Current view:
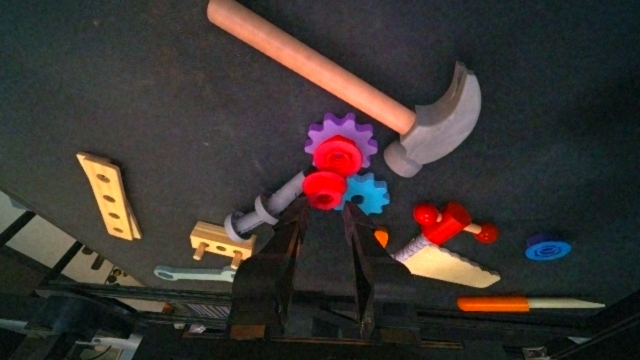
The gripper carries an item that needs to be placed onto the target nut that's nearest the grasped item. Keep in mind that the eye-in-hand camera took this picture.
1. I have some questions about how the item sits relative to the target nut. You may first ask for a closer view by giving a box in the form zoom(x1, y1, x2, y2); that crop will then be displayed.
zoom(260, 100, 370, 210)
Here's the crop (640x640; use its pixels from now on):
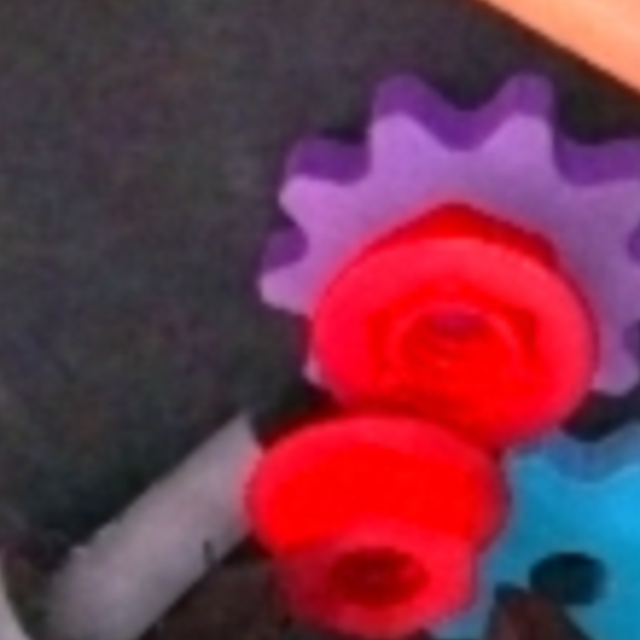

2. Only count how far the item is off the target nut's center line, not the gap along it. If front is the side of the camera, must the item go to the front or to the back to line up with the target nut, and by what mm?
To the front, 23 mm.

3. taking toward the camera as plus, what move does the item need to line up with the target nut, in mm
+23 mm

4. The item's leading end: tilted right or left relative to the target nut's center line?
left

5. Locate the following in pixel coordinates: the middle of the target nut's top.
(453, 355)

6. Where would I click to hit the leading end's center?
(377, 499)

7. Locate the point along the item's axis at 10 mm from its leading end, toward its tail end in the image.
(377, 561)

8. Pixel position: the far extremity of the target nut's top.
(438, 455)

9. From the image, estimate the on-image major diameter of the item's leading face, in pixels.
266 px

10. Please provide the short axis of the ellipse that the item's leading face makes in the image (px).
168 px

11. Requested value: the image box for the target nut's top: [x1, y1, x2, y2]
[309, 240, 599, 456]

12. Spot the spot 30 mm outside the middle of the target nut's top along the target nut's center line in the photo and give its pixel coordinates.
(432, 542)

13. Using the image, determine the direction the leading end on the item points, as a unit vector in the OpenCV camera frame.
[0.02, -0.76, 0.65]

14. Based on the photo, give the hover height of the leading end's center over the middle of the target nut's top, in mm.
5 mm

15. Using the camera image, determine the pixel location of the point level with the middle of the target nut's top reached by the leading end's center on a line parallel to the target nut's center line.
(381, 474)

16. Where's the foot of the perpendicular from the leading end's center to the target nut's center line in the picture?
(450, 380)

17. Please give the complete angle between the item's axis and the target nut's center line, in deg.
7°
